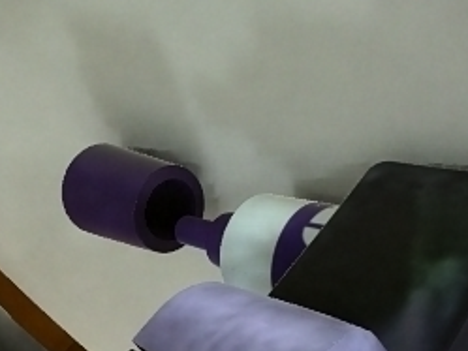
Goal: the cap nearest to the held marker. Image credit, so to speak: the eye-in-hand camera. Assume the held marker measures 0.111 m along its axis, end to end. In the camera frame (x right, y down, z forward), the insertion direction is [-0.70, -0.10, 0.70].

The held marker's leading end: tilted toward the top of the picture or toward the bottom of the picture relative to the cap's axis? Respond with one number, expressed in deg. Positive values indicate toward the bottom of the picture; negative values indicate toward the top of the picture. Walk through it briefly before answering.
Leading end at [178, 227]
20 mm back along its center line: [263, 249]
If it were straight, that would be at [261, 254]
The difference has a component of 5.1 px toward the top of the picture
At about 6.65 px/mm, that's 5.1 / 6.65 = 0.8 mm
Its tail end leans asin(0.8 / 20) = 2° that way, so its leading end points toward the bottom of the picture
Answer: 2
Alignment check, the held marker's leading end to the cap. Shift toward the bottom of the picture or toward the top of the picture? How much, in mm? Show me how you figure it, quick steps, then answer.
Leading end at [178, 227], cap at [171, 210]
Gap along the axis ≈ 2.5 mm
Pushed straight in, it lands at [169, 225]
Its miss has a component of 14.7 px toward the bottom of the picture
Scale that way ≈ 5.66 px/mm
Offset = 14.7 / 5.66 = 2.6 mm
Answer: 2.6 mm up
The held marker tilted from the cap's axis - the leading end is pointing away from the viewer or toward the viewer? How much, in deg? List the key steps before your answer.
Leading end at [178, 227]
20 mm back along its center line: [263, 249]
If it were straight, that would be at [261, 254]
The difference has a component of 0.4 px away from the viewer
At about 4.4 px/mm, that's 0.4 / 4.4 = 0.1 mm
Its tail end leans asin(0.1 / 20) = 0° that way
Answer: 0 degrees
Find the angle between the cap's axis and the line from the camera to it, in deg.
39
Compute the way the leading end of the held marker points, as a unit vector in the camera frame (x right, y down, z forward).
[-0.72, -0.07, 0.69]
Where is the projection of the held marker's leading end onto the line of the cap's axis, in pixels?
[180, 212]
